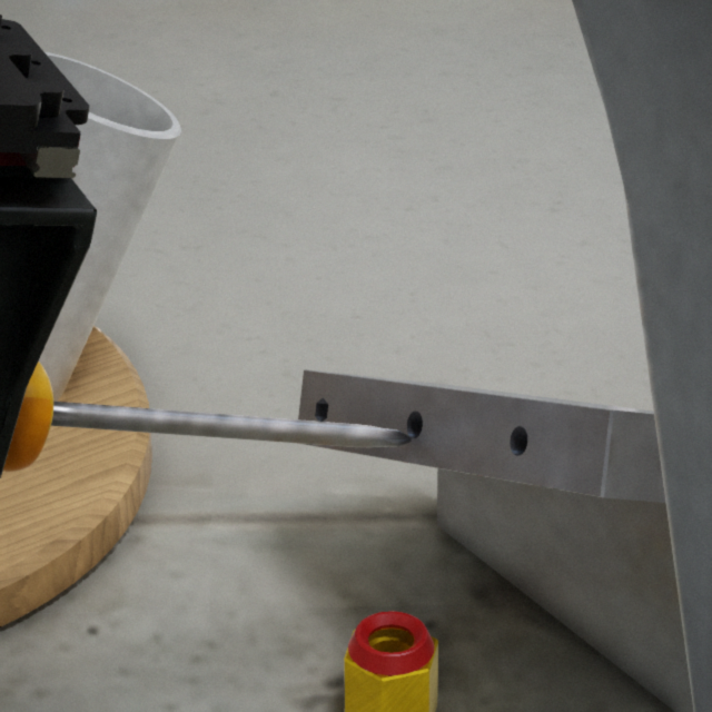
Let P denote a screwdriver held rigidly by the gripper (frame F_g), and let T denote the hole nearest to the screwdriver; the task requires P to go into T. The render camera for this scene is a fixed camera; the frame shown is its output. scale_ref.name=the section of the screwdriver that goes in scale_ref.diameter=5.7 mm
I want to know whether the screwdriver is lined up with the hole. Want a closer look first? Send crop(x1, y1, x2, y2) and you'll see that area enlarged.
crop(330, 370, 450, 490)
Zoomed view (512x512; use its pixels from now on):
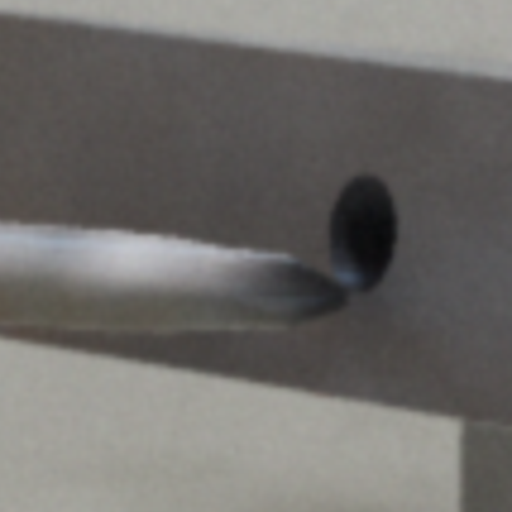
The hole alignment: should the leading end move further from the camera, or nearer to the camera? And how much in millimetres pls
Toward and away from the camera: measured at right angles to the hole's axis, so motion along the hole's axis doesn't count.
0 mm
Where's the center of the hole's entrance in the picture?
(362, 234)
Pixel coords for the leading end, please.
(346, 298)
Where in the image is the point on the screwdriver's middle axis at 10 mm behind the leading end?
(199, 287)
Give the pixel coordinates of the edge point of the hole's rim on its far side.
(328, 231)
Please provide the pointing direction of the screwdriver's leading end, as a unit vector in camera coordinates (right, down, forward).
[0.85, 0.08, 0.51]
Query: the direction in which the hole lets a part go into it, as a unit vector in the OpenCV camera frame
[0.84, 0.09, 0.54]
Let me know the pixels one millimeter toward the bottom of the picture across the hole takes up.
17.2
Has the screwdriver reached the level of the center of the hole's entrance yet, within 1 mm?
yes
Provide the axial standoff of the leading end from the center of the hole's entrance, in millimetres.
0
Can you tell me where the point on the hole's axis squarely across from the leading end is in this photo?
(356, 233)
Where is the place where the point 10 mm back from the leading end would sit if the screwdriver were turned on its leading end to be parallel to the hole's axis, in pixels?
(202, 285)
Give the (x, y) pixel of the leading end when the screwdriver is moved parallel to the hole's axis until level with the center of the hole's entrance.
(351, 299)
